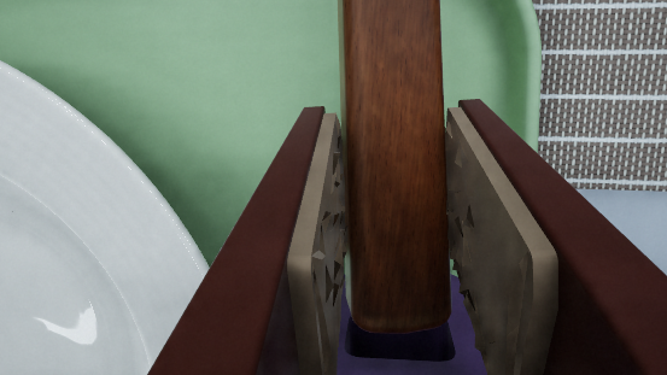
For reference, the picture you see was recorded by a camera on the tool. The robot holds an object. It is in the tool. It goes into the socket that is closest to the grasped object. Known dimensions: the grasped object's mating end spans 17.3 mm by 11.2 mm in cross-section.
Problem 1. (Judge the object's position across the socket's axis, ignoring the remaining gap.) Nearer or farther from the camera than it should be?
nearer
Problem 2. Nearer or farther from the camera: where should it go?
farther
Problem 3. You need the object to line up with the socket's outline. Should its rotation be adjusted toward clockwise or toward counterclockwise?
It should be adjusted toward clockwise.
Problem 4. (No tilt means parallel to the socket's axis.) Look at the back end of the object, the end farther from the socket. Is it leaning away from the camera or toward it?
Away
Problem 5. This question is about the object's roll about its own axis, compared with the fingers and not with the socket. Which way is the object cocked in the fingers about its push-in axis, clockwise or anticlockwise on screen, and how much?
anticlockwise, 8°
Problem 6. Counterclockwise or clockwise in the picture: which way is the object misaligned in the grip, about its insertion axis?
counterclockwise
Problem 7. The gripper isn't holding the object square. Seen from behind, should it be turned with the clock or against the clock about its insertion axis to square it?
It should be turned with the clock.
